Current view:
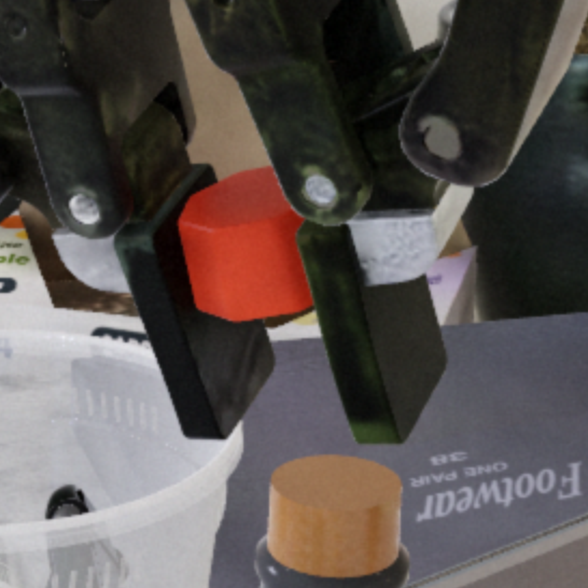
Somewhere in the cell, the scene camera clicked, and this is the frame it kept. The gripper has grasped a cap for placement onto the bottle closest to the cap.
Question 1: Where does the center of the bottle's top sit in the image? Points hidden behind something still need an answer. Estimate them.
(336, 481)
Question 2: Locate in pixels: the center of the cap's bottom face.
(278, 282)
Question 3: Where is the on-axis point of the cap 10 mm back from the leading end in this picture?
(262, 220)
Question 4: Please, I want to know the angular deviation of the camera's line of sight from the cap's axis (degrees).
67 degrees
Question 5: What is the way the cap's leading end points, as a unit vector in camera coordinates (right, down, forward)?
[0.30, 0.85, 0.43]
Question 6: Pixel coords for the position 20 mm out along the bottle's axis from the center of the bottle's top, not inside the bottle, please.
(342, 362)
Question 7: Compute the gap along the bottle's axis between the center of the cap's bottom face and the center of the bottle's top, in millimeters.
34.6 mm
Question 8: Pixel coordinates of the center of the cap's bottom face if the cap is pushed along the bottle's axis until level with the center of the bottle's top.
(270, 496)
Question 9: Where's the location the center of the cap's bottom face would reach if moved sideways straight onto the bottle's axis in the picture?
(347, 270)
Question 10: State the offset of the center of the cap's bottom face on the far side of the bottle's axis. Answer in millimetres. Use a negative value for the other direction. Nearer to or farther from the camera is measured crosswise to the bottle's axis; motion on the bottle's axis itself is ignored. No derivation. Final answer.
-6.5
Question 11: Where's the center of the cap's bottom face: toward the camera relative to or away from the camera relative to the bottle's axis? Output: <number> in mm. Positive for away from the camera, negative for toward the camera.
-6.5
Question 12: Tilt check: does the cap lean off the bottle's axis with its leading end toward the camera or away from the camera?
Away
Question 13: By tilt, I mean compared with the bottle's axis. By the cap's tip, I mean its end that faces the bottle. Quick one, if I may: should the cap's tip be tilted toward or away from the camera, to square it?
Toward
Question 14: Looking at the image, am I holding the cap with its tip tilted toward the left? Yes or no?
No
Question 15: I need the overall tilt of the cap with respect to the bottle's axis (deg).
16 degrees
